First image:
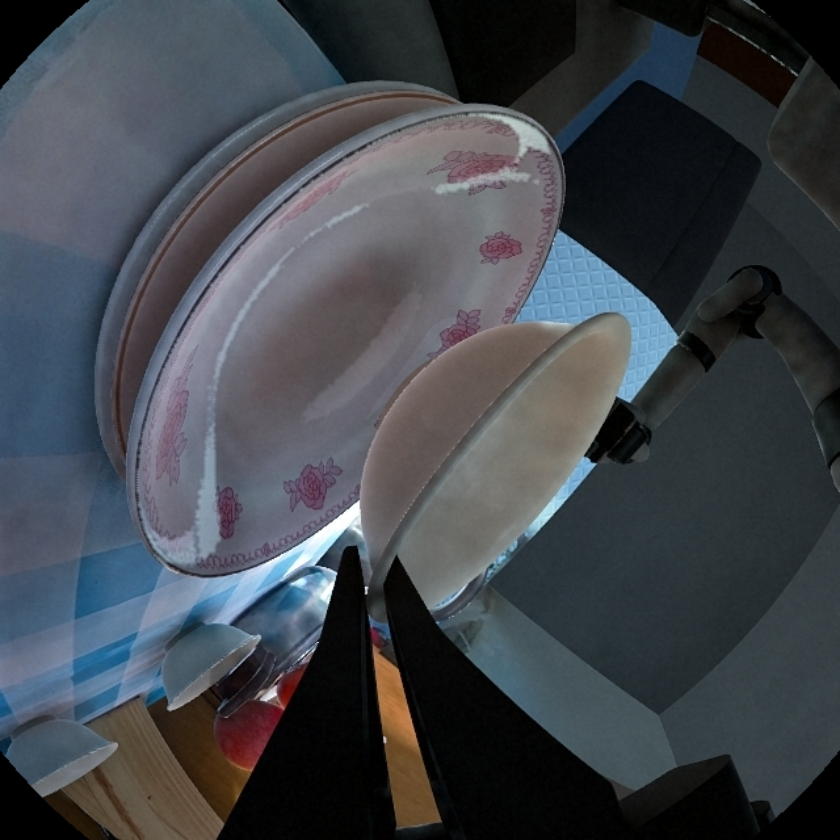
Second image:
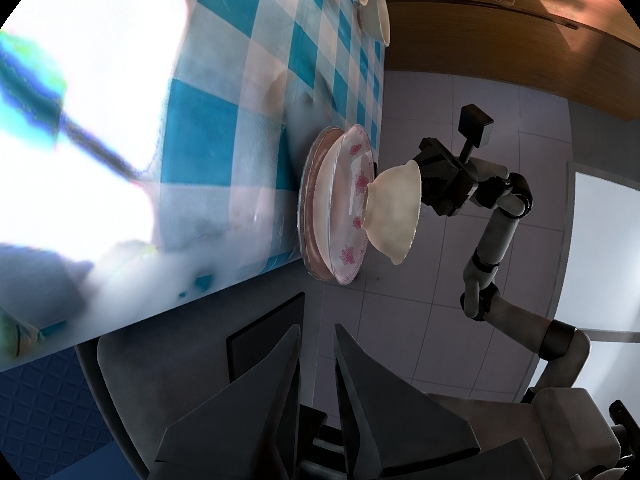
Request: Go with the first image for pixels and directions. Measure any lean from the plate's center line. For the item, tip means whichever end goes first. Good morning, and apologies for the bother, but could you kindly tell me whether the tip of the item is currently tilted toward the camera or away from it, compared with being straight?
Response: Away
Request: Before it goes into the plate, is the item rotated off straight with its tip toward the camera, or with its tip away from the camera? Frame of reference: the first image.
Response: It's rotated with its tip away from the camera.
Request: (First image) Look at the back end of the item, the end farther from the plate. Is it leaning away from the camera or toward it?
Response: Toward it
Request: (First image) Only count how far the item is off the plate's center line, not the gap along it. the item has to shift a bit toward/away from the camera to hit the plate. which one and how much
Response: toward, 9.6 mm
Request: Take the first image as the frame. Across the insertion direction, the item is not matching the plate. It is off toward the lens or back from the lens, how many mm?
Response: Back from the lens, 9.6 mm.
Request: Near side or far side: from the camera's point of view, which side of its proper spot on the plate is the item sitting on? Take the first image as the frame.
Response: Far side
